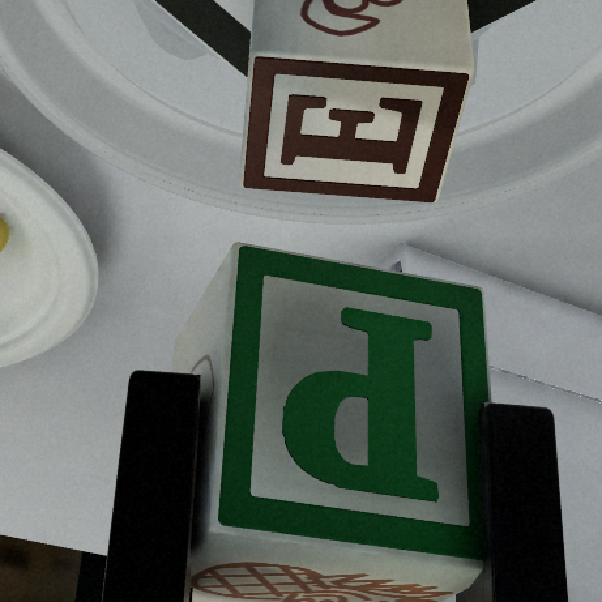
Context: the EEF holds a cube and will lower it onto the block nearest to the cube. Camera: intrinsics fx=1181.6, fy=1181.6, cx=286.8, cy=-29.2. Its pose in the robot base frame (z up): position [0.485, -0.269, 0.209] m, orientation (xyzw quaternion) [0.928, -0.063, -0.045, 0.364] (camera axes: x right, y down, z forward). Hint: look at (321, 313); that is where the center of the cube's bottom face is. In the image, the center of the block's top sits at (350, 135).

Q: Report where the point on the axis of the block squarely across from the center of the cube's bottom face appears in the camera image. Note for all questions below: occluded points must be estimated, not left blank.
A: (350, 323)
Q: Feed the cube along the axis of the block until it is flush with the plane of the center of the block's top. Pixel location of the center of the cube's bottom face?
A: (325, 125)
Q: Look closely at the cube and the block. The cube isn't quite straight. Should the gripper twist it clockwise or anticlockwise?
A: anticlockwise
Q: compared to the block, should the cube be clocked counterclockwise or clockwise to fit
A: counterclockwise
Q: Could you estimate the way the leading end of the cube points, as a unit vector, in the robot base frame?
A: [0.03, 0.12, -0.99]
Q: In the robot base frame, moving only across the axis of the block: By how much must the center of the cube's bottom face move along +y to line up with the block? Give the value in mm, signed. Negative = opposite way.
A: -2.4
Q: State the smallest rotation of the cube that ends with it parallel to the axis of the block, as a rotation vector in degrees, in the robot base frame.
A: [-7, 1, 0]
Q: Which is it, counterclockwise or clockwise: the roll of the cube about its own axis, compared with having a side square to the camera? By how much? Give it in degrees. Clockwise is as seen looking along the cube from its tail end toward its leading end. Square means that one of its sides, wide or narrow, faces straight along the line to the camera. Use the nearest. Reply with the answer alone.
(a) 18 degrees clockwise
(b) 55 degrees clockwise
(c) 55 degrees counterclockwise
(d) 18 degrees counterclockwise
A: a
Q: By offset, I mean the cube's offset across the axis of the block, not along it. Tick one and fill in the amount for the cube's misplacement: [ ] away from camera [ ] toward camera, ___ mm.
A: Toward camera, 1.9 mm
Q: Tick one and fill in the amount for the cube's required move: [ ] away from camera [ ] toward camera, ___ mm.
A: Away from camera, 1.9 mm
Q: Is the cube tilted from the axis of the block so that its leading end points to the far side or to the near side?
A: Near side
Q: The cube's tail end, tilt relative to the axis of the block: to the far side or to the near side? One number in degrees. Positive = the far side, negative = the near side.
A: +7
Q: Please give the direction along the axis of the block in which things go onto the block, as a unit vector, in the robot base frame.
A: [0.00, 0.00, -1.00]
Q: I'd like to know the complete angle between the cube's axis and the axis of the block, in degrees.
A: 7 degrees
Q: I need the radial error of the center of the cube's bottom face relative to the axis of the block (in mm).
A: 3.9 mm
